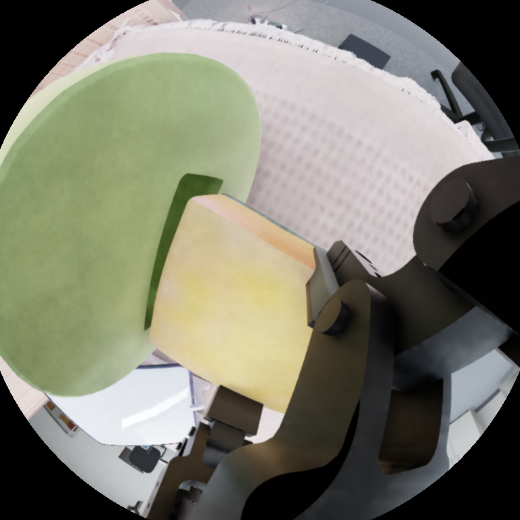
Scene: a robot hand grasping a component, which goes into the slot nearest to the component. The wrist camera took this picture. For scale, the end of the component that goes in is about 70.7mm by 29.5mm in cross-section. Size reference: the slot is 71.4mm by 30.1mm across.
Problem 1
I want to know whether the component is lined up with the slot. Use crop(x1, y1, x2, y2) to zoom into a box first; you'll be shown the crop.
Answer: crop(80, 70, 370, 360)
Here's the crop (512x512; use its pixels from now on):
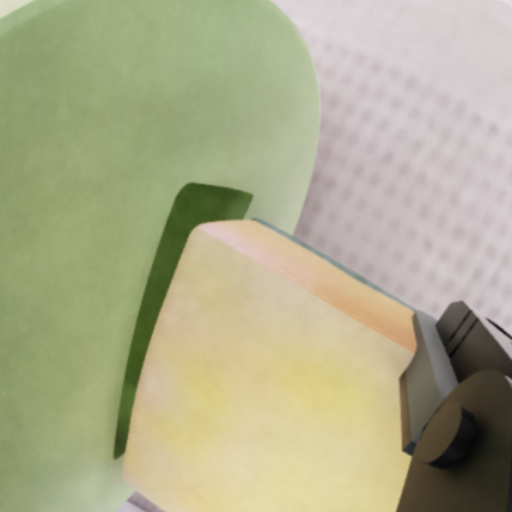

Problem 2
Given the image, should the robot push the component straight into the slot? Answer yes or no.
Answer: No. Swing the component's tail end 3° nearer to the camera, pivoting on its leading end. Shift the component 4.2 mm toward the top of the picture. Then guide it straight in.
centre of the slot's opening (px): (170, 335)
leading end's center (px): (171, 358)
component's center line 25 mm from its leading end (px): (263, 417)
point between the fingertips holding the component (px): (360, 460)
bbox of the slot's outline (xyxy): [112, 180, 255, 464]
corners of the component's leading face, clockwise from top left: (186, 218), (256, 215), (169, 422), (115, 478)
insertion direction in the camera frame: [-0.87, -0.50, 0.04]
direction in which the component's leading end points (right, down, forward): [-0.86, -0.52, 0.00]
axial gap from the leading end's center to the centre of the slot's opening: 3.2 mm
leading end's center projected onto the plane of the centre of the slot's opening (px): (161, 351)
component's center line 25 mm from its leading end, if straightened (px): (263, 417)
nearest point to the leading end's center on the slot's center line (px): (180, 342)
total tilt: 3°
